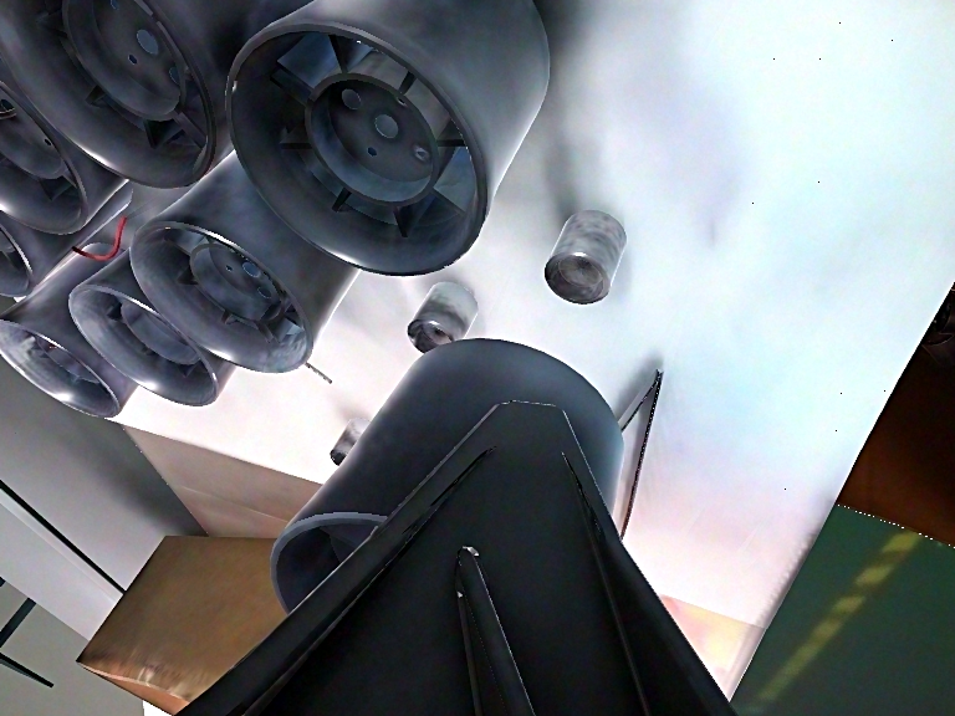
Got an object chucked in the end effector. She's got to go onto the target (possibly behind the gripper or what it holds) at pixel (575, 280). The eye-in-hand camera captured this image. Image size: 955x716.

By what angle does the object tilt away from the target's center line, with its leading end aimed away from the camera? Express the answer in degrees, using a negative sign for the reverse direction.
11
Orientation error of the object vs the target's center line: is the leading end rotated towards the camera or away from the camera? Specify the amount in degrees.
11 degrees away
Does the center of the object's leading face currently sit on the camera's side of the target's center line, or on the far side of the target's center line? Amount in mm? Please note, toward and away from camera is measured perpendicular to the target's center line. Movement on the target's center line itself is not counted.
5 mm to the far side
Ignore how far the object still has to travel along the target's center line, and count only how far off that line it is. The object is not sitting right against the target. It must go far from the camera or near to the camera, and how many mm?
Near to the camera, by 5 mm.
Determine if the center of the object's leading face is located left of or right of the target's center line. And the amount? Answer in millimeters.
1 mm left
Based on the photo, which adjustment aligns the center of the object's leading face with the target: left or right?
Right
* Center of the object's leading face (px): (506, 434)
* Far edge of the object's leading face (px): (477, 502)
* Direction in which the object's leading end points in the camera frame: [0.32, -0.58, 0.75]
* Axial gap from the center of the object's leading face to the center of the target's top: 49 mm
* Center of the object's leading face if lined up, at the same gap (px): (514, 426)
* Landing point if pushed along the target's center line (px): (567, 290)
